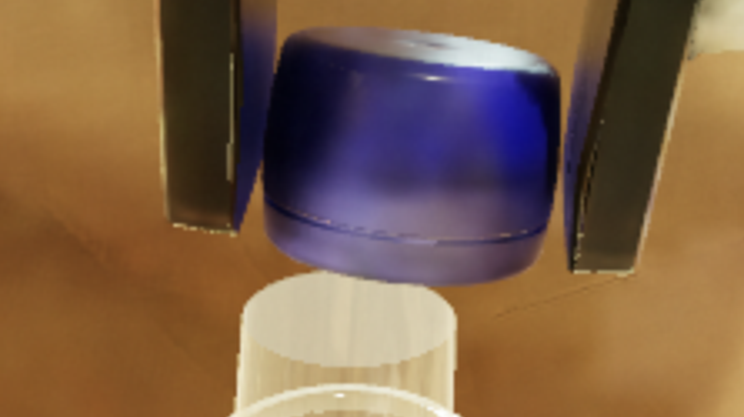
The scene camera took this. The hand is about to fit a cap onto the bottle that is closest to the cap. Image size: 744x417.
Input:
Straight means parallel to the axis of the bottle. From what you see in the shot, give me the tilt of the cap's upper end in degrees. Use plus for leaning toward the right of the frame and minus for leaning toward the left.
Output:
3°
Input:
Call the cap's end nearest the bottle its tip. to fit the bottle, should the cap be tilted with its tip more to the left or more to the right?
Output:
right
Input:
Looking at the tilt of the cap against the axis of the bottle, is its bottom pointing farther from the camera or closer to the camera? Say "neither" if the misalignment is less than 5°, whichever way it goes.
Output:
Closer
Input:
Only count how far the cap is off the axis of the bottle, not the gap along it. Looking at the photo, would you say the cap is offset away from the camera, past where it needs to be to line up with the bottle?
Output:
Yes
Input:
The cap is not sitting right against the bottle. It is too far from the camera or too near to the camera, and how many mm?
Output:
Too far from the camera, by 1.2 mm.
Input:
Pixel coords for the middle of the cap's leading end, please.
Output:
[405, 243]
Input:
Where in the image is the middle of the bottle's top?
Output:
[350, 314]
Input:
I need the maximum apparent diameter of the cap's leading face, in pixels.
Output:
279 px
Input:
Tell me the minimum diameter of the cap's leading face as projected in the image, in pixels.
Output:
78 px
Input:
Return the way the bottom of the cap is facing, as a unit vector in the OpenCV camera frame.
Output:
[-0.14, 0.97, 0.21]
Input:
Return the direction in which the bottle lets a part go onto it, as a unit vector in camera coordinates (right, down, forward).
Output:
[-0.12, 0.93, 0.34]
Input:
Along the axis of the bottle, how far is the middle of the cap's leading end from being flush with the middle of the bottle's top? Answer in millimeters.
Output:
8.1 mm
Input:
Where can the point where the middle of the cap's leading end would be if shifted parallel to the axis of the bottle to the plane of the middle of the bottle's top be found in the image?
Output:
[401, 311]
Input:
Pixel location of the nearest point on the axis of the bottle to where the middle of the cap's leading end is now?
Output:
[353, 246]
